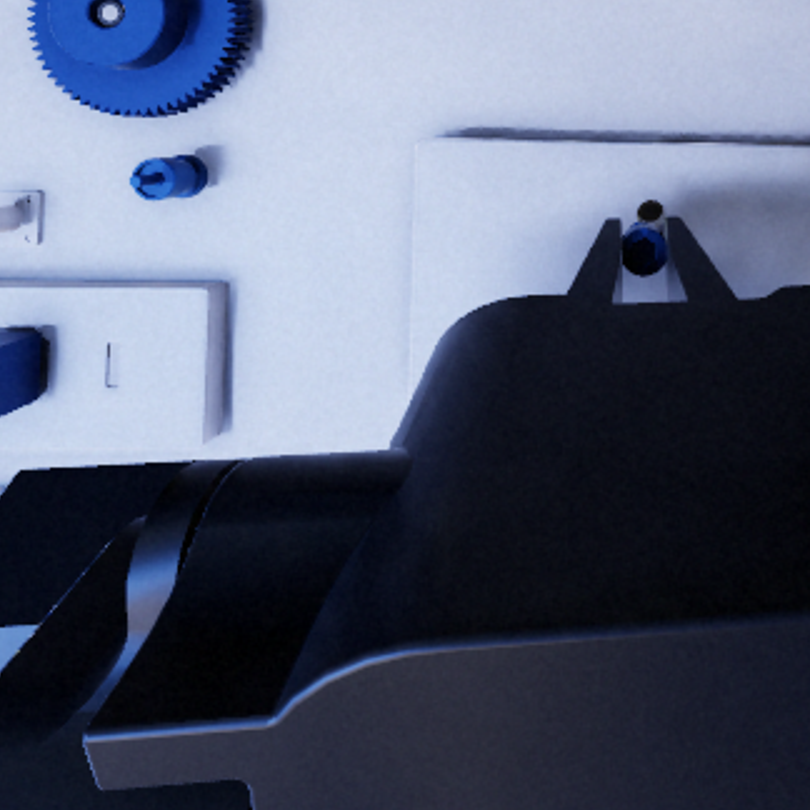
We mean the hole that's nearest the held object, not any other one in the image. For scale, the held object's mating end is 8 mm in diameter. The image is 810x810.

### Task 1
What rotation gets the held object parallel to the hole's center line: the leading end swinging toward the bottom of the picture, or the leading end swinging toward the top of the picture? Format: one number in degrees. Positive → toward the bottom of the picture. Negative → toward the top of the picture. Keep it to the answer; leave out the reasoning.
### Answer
0
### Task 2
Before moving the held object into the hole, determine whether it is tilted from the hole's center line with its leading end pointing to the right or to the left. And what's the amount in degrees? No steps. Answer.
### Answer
Left, 1°
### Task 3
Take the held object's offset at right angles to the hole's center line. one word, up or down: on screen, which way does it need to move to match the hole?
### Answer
up
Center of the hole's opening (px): [651, 214]
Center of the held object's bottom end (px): [640, 234]
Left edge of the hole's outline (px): [637, 214]
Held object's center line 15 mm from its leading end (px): [642, 243]
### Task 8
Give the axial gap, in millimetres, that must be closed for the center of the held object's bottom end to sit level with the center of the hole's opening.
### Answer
Unclear when looking along the axis: probably 0 to 14 mm. A side view would help.
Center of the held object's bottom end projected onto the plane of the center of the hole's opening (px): [639, 228]
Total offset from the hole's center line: 6 mm
